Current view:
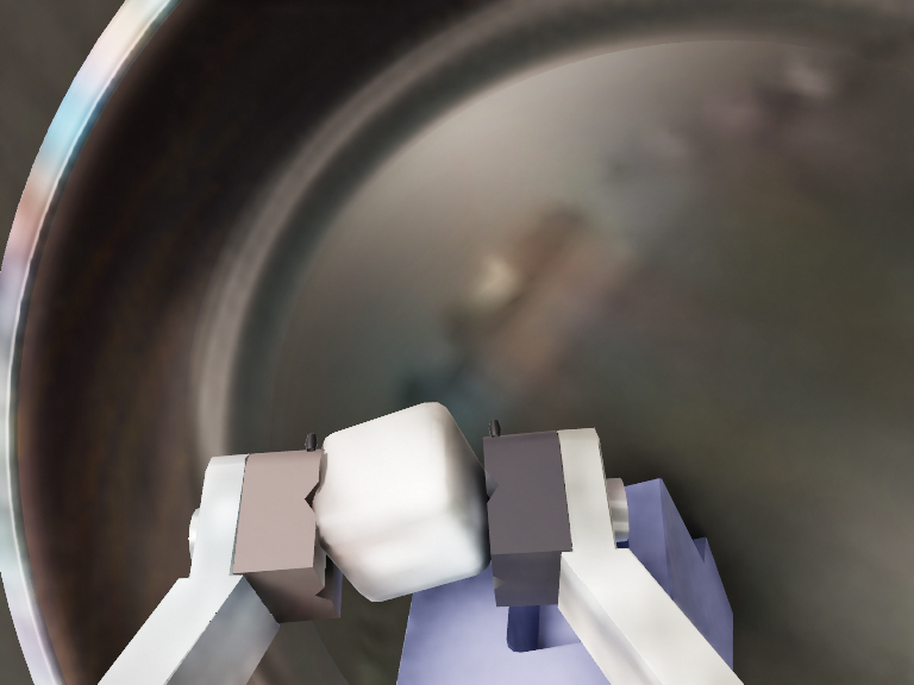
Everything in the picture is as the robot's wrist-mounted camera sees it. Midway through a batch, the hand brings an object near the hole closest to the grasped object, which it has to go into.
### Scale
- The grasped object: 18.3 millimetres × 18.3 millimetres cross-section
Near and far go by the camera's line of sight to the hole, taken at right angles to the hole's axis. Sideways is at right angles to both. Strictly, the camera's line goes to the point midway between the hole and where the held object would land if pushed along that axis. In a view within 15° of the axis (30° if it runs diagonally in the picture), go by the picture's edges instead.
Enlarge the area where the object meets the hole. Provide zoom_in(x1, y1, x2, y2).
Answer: zoom_in(350, 285, 750, 685)
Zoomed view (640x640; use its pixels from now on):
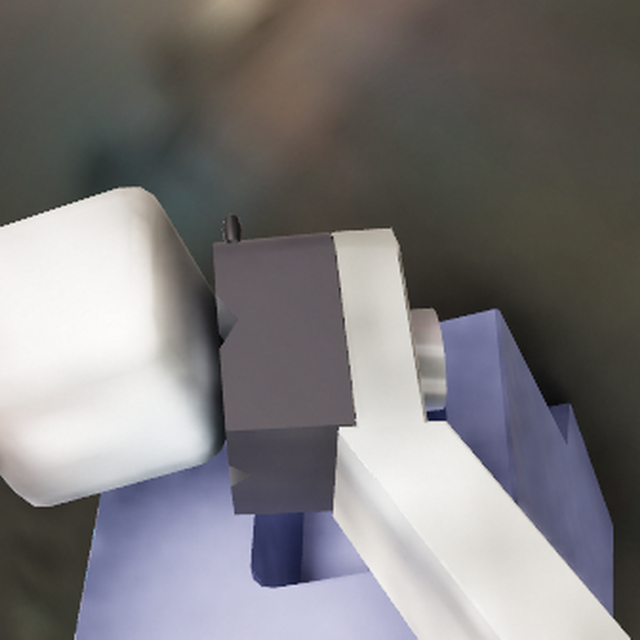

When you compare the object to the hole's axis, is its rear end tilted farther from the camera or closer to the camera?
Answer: Closer

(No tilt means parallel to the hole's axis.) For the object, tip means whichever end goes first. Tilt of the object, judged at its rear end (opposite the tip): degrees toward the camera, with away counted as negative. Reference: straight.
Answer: 5°

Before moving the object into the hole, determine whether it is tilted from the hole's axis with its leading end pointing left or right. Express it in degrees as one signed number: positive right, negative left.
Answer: -2

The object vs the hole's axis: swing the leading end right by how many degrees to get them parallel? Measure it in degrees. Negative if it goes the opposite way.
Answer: 2

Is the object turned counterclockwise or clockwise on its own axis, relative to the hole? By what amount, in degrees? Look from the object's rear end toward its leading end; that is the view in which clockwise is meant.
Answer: Counterclockwise, 7°

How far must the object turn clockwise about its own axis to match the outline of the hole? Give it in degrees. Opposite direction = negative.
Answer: 7

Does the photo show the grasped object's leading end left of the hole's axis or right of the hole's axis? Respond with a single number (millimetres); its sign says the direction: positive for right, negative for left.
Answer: -11.8

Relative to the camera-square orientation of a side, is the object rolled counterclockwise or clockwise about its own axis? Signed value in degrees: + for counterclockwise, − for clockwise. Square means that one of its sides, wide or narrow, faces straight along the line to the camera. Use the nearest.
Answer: -27

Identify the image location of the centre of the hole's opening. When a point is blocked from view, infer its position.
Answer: x=349, y=483

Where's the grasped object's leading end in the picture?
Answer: x=133, y=410

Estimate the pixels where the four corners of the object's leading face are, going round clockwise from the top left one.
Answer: x=44, y=362, x=225, y=307, x=236, y=466, x=34, y=521

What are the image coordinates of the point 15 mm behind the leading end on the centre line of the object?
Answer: x=55, y=301

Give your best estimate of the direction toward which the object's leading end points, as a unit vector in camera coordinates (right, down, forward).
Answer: [0.39, 0.71, 0.58]

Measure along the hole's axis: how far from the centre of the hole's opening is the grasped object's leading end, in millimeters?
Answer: 19.9 mm

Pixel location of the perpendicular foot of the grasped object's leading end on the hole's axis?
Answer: x=259, y=345

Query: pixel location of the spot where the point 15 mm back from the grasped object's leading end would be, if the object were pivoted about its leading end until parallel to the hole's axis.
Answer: x=46, y=295

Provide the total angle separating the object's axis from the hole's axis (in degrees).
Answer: 5°
